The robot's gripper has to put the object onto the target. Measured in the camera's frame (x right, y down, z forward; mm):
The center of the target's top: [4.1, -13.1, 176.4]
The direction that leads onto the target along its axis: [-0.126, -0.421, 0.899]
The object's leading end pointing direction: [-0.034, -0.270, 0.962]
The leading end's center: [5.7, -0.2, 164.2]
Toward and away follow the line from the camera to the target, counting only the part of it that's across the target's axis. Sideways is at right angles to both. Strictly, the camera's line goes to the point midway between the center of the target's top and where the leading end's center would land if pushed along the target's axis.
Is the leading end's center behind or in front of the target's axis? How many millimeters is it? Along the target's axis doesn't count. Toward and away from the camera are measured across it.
Behind, 6.0 mm
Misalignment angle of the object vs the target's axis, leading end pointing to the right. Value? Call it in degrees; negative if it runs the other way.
2
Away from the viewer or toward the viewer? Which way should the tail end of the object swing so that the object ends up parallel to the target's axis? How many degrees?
Away, 11°
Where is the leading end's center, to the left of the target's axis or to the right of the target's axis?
Left
